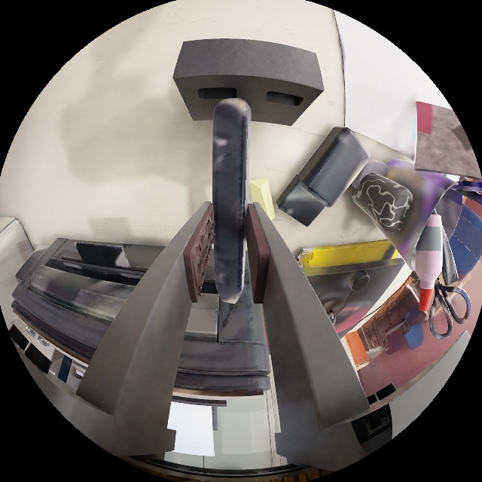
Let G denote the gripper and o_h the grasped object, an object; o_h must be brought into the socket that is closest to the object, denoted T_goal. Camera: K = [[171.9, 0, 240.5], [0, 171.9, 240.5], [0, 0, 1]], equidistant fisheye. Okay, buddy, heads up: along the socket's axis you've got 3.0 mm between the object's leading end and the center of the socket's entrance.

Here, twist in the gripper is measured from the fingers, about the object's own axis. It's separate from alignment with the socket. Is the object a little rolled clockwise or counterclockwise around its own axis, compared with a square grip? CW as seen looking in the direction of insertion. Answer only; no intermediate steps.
counterclockwise
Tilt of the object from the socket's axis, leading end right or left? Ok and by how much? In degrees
left, 1°
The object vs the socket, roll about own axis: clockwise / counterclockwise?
counterclockwise
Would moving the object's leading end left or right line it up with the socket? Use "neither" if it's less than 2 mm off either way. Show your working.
Leading end at x=233, y=100, socket at x=217, y=93
Gap along the axis ≈ 3.0 mm
Pushed straight in, it lands at x=233, y=95
Its miss has a component of 16.1 px right
Scale that way ≈ 1.99 px/mm
Offset = 16.1 / 1.99 = 8.1 mm
Final answer: left
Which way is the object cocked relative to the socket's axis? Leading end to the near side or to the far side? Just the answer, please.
near side
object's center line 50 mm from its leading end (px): x=230, y=192
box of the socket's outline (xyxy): [196, 87, 237, 99]
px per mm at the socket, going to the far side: 1.0
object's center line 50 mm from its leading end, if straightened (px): x=229, y=193
